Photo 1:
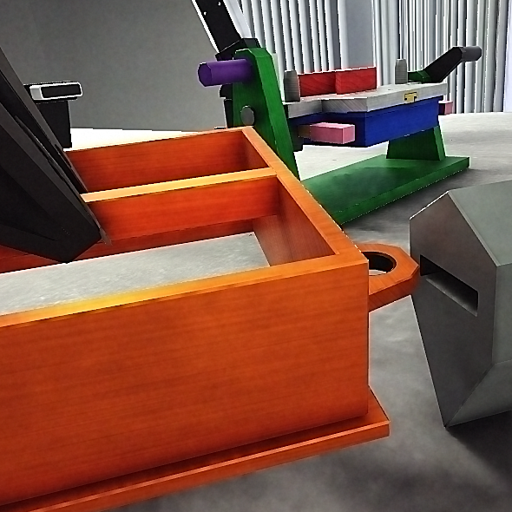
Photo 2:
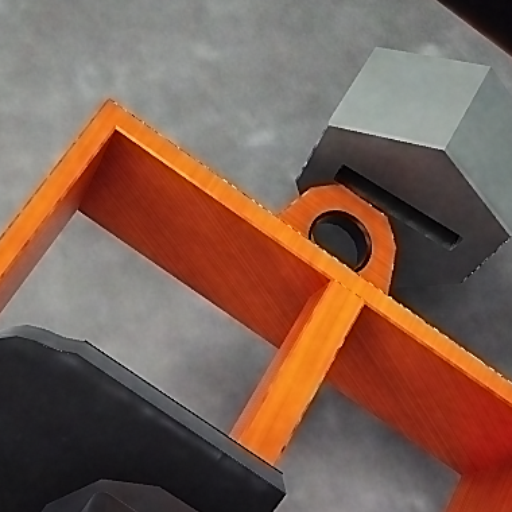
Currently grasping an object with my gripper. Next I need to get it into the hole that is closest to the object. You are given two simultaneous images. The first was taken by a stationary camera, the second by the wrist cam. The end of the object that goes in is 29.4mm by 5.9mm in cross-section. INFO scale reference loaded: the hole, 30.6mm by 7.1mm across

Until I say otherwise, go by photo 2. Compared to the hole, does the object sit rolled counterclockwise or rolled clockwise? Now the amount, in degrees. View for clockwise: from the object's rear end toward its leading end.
clockwise, 7°
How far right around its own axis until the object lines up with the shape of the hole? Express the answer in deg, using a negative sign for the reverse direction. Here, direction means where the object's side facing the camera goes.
-7
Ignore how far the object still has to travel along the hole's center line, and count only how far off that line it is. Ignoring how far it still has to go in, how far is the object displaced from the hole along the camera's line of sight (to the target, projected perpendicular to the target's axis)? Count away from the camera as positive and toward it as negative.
-4.6 mm
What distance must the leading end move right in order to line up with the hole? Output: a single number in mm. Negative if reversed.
7.4
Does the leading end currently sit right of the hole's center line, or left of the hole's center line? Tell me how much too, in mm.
left, 7.4 mm
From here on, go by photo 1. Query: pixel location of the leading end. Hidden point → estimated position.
(409, 264)
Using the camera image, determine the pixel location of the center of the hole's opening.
(446, 282)
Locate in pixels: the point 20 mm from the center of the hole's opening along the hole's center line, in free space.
(378, 296)
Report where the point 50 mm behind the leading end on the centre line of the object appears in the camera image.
(236, 297)
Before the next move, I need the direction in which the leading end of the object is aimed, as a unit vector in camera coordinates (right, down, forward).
[0.96, -0.18, 0.19]
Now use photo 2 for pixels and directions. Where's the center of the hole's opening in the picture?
(397, 208)
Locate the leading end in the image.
(359, 205)
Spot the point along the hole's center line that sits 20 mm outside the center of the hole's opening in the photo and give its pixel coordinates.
(358, 277)
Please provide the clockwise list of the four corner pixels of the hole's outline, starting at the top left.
(342, 163), (464, 238), (450, 251), (332, 179)
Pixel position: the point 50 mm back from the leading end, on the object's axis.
(247, 395)
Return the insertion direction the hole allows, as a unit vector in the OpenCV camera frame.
[0.48, -0.77, 0.42]
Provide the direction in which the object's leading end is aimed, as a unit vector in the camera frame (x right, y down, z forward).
[0.48, -0.77, 0.42]
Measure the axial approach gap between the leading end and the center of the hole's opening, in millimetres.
7.1 mm
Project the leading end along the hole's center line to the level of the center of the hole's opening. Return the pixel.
(373, 181)
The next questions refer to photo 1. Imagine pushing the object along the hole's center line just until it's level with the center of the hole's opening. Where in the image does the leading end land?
(432, 260)
